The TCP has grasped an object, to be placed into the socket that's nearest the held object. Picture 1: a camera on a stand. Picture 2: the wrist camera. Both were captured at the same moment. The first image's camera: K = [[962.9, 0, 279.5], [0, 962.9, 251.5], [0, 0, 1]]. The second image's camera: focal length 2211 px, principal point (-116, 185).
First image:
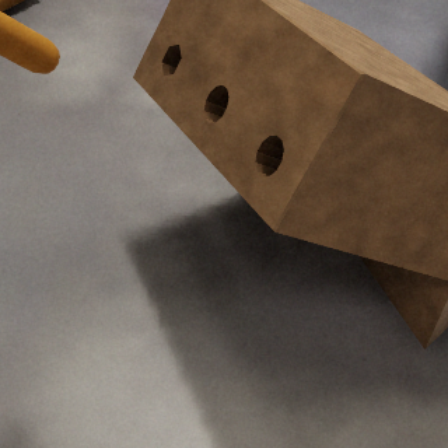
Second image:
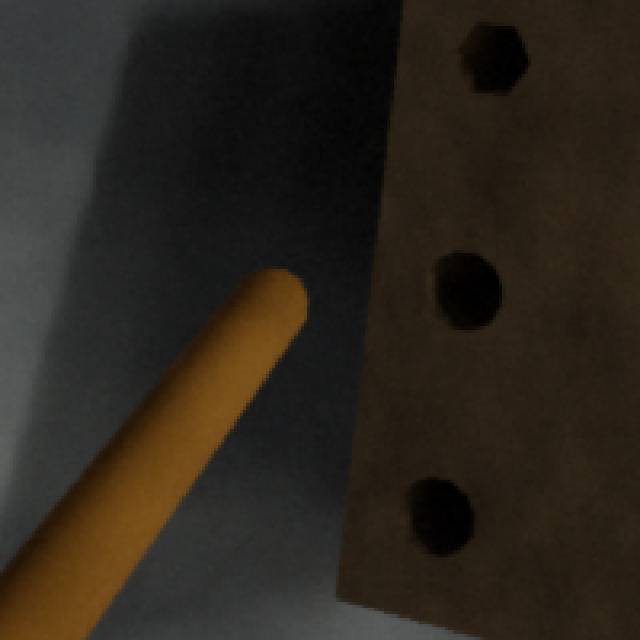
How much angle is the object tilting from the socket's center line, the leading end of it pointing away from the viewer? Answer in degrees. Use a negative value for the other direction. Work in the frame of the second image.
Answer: 5
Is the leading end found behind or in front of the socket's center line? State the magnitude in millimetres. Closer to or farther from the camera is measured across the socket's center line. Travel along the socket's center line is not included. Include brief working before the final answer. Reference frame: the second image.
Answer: The second image: leading end at (277, 295), socket at (463, 291)
The first image: leading end at (49, 60), socket at (216, 104)
Let g be the gap along the axis, d the offset away from the second image's camera, and s the offset downward in the second image
s ≈ -4.0 mm
In the second image it looks 15.1 mm out along the axis: 0.37 g + 0.93 d + 0.02 s = 15.1
In the first image it looks 30.9 mm out along the axis: 0.83 g - 0.1 d - 0.55 s = 30.9
Solving: g = 34.9 mm, d = 2.4 mm
Final answer: behind, 2.4 mm
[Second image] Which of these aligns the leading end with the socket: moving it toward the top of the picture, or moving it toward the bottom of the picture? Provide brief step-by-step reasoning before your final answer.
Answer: Leading end at (277, 295), socket at (463, 291)
Gap along the axis ≈ 34.8 mm
Pushed straight in, it lands at (428, 258)
Its miss has a component of 40.3 px toward the top of the picture
Scale that way ≈ 10.19 px/mm
Offset = 40.3 / 10.19 = 4.0 mm
Final answer: down
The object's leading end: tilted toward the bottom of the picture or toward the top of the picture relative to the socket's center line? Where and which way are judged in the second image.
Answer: up
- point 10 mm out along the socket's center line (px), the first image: (175, 88)
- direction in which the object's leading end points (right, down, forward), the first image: [0.51, 0.23, 0.83]
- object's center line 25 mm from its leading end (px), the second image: (190, 410)
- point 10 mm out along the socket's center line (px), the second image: (425, 302)
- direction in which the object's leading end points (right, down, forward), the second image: [0.42, -0.31, 0.85]
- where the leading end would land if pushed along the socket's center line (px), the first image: (202, 115)
